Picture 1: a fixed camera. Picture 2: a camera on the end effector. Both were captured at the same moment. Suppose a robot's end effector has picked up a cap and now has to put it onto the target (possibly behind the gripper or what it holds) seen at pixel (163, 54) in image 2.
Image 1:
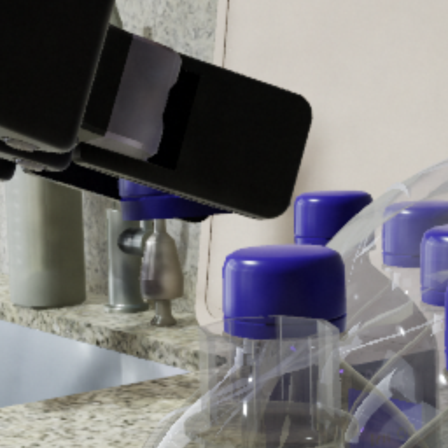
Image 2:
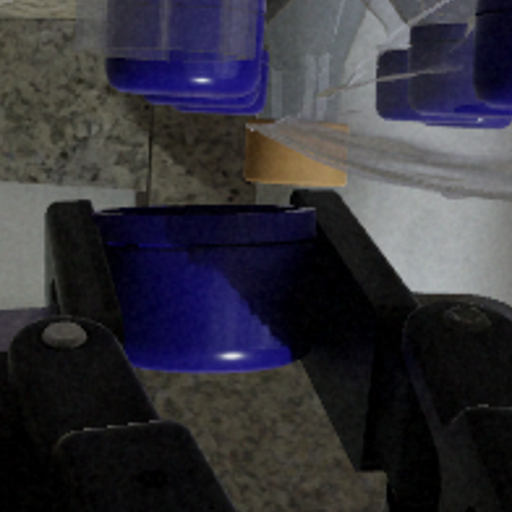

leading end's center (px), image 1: [206, 212]
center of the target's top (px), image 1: [267, 327]
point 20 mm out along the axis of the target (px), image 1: [264, 218]
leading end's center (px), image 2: [199, 209]
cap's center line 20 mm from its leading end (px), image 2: [203, 357]
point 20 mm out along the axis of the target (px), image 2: [156, 194]
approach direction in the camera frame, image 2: [0.05, -1.00, -0.01]
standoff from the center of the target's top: 21.4 mm
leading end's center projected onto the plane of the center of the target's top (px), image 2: [207, 52]
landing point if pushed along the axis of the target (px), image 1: [210, 328]
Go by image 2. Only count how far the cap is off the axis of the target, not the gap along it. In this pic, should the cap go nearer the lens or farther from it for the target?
Farther
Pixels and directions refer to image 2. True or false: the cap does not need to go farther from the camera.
False
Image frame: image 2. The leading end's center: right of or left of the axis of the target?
right
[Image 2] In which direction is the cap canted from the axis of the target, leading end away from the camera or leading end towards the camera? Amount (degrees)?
away, 1 degree
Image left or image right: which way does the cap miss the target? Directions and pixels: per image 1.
Image left
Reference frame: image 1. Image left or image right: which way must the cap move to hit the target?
Image right
